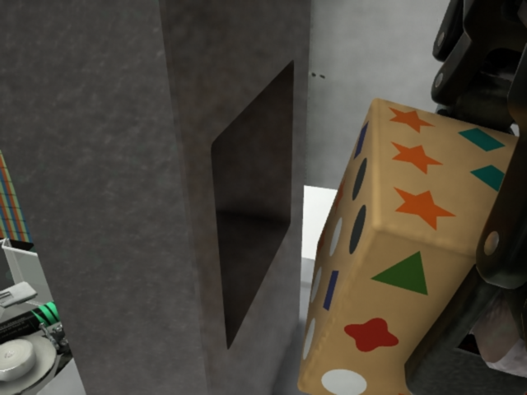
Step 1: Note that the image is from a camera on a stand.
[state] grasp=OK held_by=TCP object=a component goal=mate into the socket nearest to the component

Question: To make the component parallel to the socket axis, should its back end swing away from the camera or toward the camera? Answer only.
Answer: Toward
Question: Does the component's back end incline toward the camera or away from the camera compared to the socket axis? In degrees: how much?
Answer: Away, 15°
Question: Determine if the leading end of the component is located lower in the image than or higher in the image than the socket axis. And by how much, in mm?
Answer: Lower, 7.2 mm
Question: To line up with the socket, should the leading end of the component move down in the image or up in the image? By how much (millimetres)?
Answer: Up, 7.2 mm
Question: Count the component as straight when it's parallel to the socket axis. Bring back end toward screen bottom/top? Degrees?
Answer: Toward screen top, 6°
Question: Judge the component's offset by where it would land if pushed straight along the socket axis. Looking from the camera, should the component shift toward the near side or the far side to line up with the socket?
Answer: Near side
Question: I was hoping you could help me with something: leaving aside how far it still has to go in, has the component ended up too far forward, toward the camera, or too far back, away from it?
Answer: back
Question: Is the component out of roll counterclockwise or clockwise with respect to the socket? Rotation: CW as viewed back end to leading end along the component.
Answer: Counterclockwise
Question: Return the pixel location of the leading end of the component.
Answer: (335, 236)
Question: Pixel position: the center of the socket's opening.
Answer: (262, 196)
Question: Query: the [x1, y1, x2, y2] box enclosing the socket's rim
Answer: [210, 57, 294, 352]
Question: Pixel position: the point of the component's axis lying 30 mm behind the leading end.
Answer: (445, 268)
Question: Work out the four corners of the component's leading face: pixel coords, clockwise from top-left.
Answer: (373, 94), (373, 223), (294, 392), (316, 243)
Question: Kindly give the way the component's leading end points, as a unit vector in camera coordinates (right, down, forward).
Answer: [-0.96, -0.27, 0.03]
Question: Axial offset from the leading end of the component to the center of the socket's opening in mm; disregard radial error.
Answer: 20.7 mm
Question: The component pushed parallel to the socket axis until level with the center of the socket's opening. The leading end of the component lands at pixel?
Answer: (261, 222)
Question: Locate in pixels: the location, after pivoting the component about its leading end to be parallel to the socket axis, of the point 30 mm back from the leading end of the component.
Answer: (456, 259)
